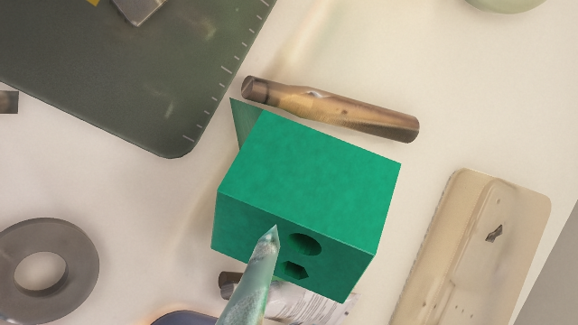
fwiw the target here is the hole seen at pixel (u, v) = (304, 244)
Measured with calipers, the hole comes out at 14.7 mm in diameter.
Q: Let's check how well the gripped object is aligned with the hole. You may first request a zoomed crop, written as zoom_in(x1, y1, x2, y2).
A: zoom_in(130, 45, 410, 325)
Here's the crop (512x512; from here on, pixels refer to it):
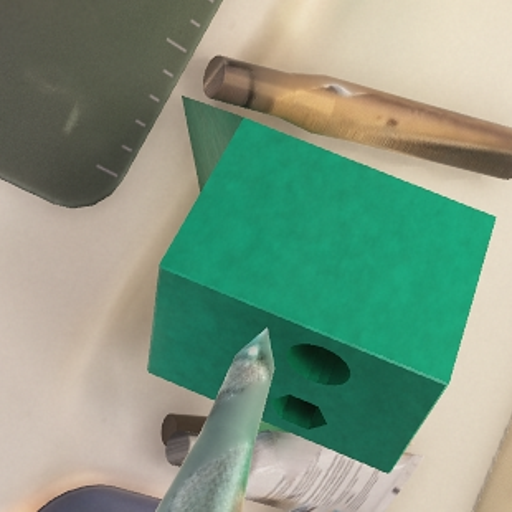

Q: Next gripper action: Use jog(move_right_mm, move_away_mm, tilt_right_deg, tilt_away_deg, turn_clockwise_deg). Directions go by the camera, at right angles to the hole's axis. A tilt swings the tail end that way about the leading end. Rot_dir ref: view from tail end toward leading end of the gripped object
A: jog(12.8, 18.7, -4, 4, 0)

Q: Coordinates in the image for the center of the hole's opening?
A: (318, 365)

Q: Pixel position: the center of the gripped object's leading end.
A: (267, 327)

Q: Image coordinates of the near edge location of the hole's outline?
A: (326, 348)

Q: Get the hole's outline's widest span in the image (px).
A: 68

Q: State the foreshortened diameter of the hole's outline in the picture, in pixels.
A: 35

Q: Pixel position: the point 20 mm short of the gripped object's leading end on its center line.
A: (237, 411)

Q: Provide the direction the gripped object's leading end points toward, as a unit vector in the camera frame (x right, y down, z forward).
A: [0.26, -0.69, 0.68]

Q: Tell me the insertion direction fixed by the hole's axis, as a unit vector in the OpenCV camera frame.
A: [0.34, -0.70, 0.62]

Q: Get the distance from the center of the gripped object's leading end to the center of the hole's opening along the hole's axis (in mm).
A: 7.9

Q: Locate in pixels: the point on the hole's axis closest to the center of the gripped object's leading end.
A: (306, 395)

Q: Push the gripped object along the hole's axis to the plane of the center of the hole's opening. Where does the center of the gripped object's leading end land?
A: (281, 297)
